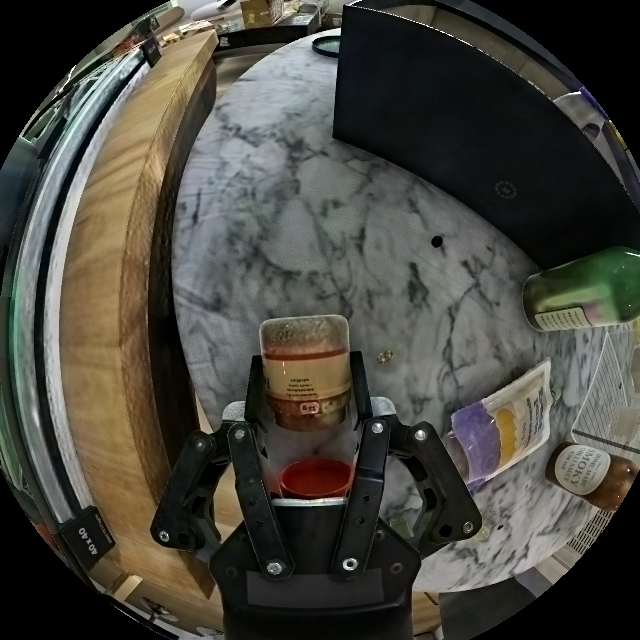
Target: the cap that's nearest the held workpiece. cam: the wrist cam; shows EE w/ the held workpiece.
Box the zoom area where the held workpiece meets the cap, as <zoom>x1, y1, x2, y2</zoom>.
<zoom>210, 290, 480, 560</zoom>
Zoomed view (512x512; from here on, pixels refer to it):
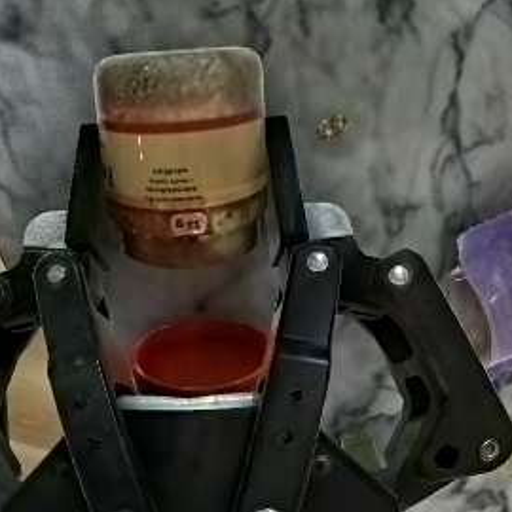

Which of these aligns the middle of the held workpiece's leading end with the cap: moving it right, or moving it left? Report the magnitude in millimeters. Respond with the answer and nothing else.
Right, 0.7 mm

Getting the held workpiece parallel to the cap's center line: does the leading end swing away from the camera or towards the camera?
Towards

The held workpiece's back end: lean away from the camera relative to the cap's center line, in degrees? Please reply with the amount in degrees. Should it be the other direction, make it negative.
-6

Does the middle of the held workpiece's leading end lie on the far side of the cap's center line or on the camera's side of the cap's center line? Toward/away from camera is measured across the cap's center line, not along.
Far side

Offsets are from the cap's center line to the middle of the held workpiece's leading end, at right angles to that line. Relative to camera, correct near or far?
Near
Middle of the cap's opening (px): (202, 350)
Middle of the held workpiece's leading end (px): (190, 237)
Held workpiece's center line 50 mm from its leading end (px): (177, 62)
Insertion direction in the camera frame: [0.07, 0.99, -0.09]
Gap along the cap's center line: 36.3 mm
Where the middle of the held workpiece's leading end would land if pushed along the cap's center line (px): (199, 345)
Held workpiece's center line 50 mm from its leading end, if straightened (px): (177, 63)
